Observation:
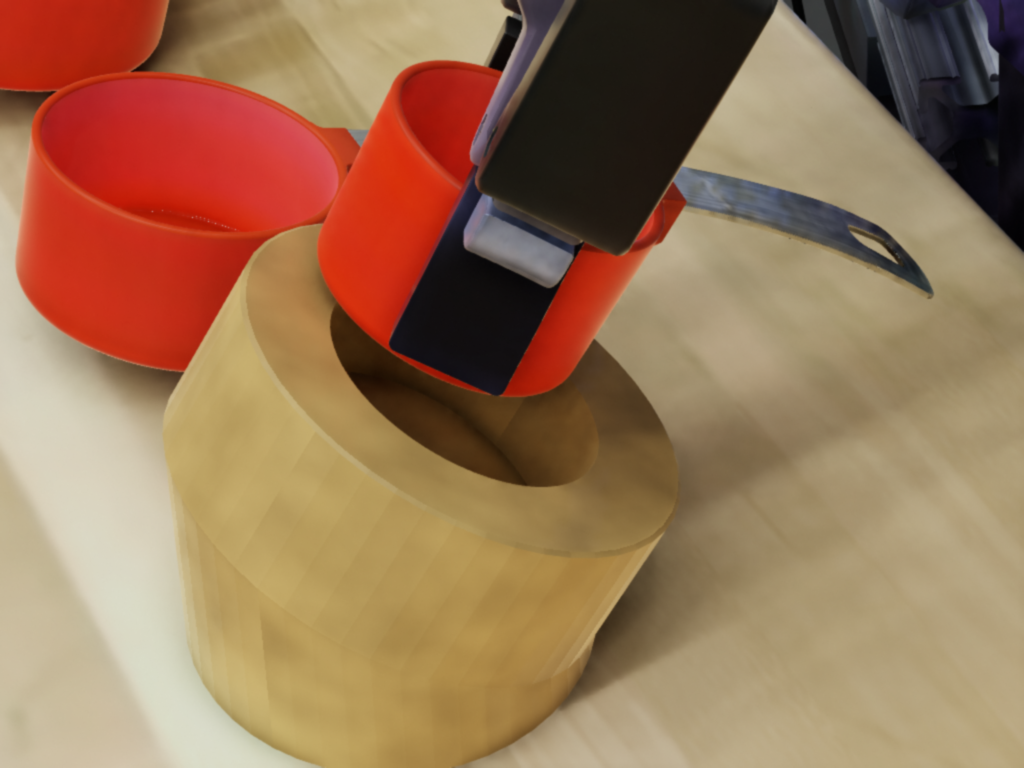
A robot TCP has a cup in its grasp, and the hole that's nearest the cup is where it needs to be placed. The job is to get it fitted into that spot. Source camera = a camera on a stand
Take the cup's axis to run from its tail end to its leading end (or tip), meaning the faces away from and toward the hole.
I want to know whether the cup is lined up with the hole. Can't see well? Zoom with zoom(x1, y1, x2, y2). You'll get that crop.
zoom(180, 140, 690, 650)
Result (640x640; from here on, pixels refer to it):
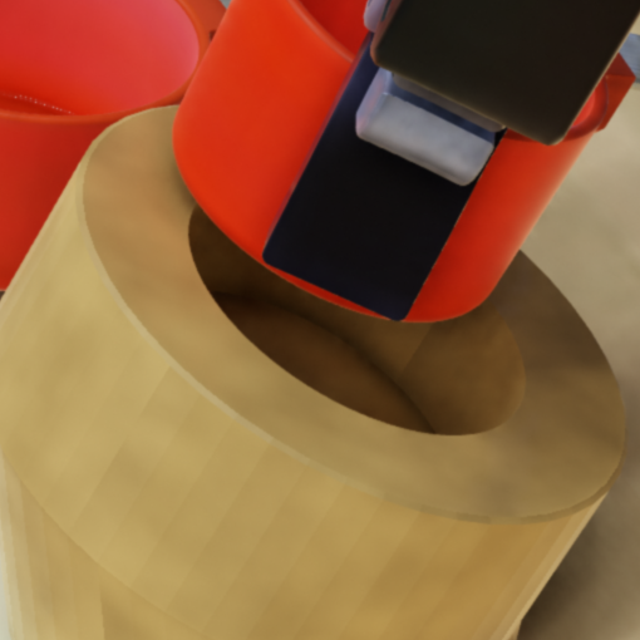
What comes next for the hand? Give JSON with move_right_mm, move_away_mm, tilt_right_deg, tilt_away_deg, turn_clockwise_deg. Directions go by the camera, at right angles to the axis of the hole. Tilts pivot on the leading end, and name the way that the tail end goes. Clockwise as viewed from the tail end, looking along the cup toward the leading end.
{"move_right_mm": 10.4, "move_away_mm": -13.1, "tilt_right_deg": 1, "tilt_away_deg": -1, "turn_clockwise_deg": 0}
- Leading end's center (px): (326, 214)
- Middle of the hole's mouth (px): (358, 304)
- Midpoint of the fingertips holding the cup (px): (342, 199)
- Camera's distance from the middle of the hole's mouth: 66.4 cm
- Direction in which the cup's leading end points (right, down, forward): [-0.45, 0.76, 0.47]
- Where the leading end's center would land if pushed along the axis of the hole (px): (319, 226)
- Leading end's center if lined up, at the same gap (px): (366, 292)
